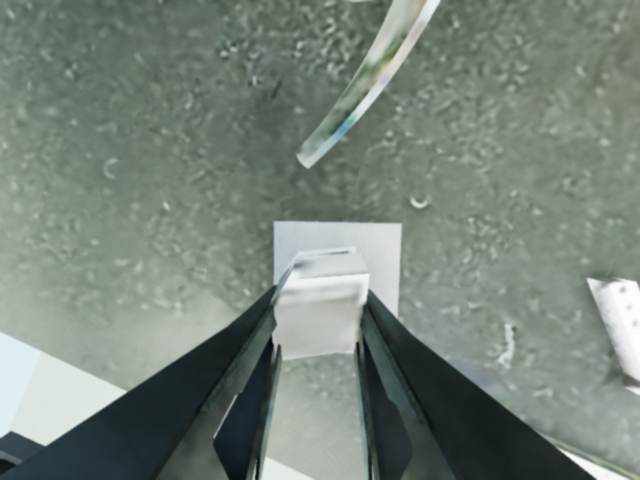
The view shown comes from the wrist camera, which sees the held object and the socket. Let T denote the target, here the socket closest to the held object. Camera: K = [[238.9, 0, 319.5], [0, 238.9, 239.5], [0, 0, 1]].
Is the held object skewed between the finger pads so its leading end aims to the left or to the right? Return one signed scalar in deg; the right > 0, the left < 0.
0

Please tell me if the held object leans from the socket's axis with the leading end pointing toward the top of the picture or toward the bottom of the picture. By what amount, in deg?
12° up

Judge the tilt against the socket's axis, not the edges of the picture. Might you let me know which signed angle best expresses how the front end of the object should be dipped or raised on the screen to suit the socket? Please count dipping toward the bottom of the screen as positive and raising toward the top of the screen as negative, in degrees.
+12°

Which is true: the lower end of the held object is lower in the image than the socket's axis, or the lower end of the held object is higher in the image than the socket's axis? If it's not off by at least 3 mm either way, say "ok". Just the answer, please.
Higher

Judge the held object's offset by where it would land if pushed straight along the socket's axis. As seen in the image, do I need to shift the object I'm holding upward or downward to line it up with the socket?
downward

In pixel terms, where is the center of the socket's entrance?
[318, 287]

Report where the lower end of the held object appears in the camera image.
[318, 295]

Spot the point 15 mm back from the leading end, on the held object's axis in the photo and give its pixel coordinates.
[317, 316]

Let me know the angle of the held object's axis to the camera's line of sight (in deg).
30

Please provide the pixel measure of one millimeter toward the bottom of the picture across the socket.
1.8

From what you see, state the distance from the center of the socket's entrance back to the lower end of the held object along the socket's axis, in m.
0.032

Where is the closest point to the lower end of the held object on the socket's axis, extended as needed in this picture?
[318, 308]

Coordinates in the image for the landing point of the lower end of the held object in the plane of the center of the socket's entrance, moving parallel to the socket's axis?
[319, 277]

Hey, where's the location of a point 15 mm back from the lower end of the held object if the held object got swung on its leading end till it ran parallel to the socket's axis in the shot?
[318, 308]
